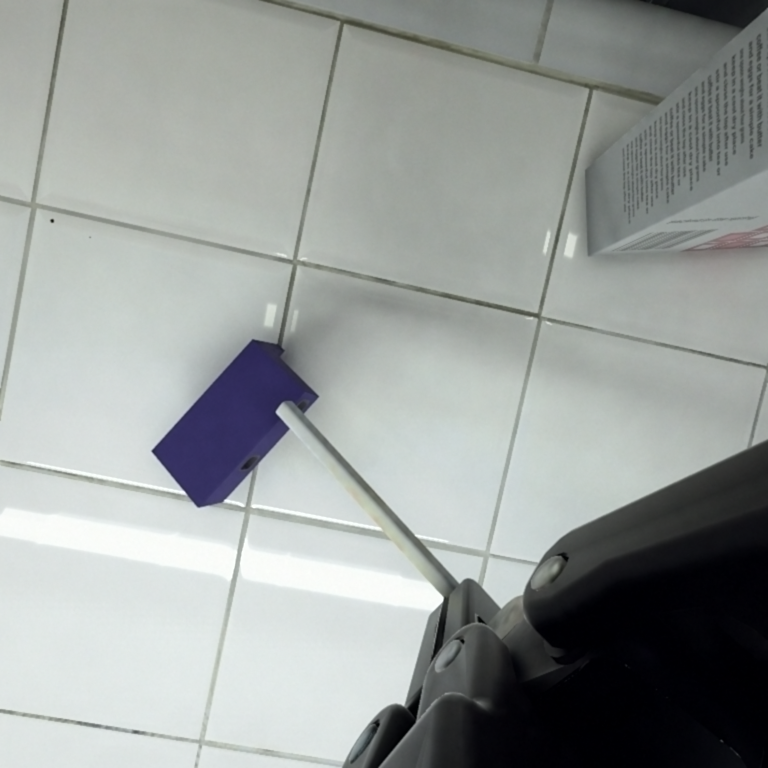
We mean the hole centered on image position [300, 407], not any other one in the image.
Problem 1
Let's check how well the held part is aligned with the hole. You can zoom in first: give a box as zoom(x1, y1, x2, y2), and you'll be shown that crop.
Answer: zoom(200, 360, 340, 500)
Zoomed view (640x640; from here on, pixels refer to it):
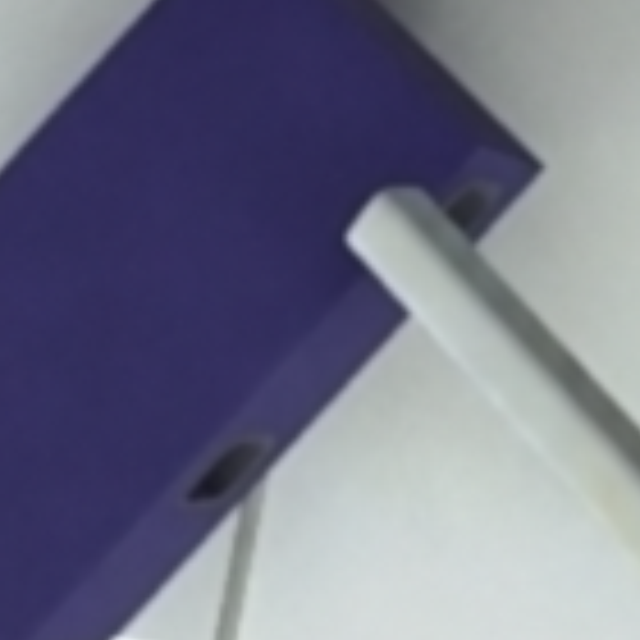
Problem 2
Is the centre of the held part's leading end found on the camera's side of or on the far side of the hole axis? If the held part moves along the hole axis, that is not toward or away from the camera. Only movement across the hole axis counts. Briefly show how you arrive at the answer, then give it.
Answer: Leading end at x=385, y=215, hole at x=457, y=218
Gap along the axis ≈ 2.7 mm
Pushed straight in, it lands at x=358, y=188
Its miss has a component of 89.0 px towards the camera
Scale that way ≈ 5.24 px/mm
Offset = 89.0 / 5.24 = 17.0 mm
So: camera's side
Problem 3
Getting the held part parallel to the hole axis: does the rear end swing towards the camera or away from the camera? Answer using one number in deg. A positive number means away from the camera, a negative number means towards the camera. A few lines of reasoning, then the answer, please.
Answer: If it were straight, the held part would be seen about 68° from end-on
It's seen about 62° from end-on
Its rear end leans 68 - 62 = 6° towards the camera, so its leading end points away from the camera
So: 6
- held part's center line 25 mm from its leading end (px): x=635, y=489
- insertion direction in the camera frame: [-0.71, -0.66, 0.24]
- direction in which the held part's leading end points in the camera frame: [-0.69, -0.64, 0.35]
